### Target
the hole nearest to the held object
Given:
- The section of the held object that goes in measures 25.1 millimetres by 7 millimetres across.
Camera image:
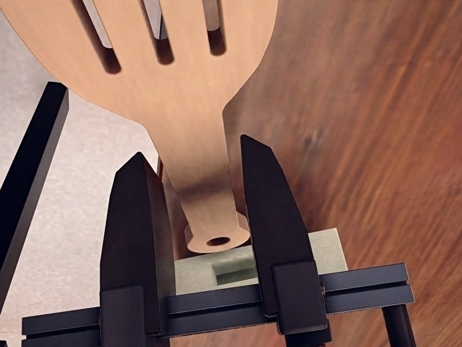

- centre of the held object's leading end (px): (220, 243)
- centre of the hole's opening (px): (243, 267)
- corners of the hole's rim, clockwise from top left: (208, 262), (273, 249), (279, 273), (212, 286)
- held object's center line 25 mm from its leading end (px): (214, 222)

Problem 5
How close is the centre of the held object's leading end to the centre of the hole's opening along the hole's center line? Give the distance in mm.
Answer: Can't tell exactly from nearly end-on: about 0 to 8 mm. A look from the side would settle it.
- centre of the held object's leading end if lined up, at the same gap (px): (243, 265)
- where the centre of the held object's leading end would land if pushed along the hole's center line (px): (221, 246)

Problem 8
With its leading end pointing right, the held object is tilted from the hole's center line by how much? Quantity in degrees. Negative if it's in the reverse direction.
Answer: 1

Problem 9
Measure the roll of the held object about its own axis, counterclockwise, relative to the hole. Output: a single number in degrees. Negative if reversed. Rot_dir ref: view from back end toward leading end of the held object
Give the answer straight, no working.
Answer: 0

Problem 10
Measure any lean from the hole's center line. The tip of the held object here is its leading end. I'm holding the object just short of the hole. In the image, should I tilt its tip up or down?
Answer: Up

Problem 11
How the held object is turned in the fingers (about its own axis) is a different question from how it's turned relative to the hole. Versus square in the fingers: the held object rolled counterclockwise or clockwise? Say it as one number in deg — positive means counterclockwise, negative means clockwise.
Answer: 4

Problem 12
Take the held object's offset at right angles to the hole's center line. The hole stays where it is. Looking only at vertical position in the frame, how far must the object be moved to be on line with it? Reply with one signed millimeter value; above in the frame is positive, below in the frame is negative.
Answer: -9.3 mm

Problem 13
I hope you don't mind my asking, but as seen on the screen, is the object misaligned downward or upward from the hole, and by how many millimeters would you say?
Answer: Upward, 9.3 mm
